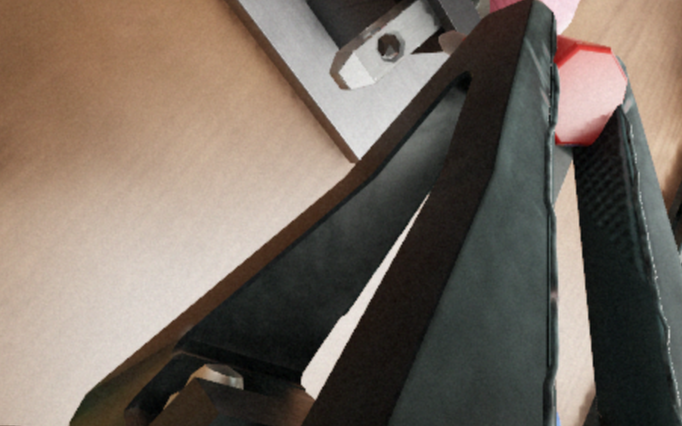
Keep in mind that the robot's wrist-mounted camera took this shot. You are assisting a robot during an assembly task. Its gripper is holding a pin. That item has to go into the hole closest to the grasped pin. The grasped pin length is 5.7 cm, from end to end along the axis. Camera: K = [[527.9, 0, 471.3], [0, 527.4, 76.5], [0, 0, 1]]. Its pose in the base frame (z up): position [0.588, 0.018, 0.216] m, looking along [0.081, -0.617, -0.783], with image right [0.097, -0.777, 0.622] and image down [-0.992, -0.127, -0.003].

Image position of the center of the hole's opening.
[390, 45]
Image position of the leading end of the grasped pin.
[443, 39]
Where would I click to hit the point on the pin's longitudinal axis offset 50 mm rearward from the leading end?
[559, 86]
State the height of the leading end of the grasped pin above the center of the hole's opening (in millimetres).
25.4 mm
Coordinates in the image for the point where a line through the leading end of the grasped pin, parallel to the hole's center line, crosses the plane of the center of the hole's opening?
[389, 44]
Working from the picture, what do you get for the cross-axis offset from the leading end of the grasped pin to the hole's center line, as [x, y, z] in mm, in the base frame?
[-0.3, -0.4, 0.0]
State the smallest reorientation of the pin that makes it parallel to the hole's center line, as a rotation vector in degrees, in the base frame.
[12, 14, 0]
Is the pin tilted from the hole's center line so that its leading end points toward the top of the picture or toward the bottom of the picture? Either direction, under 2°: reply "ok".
up
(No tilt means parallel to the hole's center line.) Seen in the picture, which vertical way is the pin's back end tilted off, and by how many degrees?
Down, 10.5°
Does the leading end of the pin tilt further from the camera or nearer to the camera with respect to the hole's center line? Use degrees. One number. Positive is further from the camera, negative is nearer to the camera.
15.4
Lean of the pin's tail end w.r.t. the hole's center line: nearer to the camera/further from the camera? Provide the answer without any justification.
nearer
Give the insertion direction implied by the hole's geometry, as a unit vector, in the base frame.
[0.00, 0.00, -1.00]
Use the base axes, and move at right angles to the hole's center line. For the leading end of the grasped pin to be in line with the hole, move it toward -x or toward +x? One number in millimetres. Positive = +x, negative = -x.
-0.3
